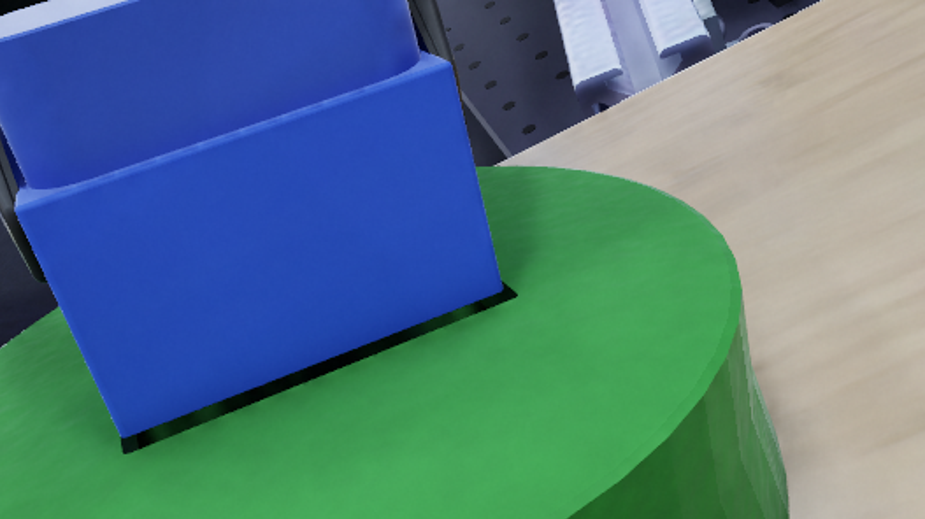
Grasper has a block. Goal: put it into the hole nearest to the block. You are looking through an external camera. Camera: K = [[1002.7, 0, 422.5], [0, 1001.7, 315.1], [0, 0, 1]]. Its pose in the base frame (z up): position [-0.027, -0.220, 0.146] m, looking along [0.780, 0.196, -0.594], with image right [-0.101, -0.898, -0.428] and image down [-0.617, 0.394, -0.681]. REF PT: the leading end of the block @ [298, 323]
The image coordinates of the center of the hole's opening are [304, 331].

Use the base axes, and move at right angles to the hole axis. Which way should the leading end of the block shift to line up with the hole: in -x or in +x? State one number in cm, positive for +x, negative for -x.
0.18

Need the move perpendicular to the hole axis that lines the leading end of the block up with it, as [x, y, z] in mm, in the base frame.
[1.8, -0.1, -0.4]

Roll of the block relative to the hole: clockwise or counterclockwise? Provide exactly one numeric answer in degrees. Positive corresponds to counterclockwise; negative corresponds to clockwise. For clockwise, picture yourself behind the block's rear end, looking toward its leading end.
0

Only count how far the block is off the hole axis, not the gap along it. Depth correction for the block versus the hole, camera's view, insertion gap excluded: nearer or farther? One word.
farther

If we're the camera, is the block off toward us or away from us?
toward us

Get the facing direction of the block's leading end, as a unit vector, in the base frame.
[-0.19, 0.22, -0.96]

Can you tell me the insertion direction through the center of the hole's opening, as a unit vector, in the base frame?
[-0.21, 0.20, -0.96]

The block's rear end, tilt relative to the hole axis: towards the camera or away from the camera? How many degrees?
1 degree towards

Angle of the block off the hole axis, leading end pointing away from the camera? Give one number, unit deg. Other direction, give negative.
1

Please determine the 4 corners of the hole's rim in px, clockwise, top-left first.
[110, 363], [446, 234], [520, 296], [122, 456]

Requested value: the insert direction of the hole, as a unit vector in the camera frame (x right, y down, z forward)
[0.25, 0.86, 0.45]

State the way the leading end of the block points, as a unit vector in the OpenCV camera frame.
[0.24, 0.85, 0.46]

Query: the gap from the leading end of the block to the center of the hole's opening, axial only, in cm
0.26

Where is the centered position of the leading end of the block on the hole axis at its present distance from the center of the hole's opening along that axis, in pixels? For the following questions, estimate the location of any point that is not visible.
[300, 318]

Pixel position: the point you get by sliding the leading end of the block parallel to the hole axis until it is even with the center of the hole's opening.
[303, 336]

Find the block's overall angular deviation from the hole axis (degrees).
1
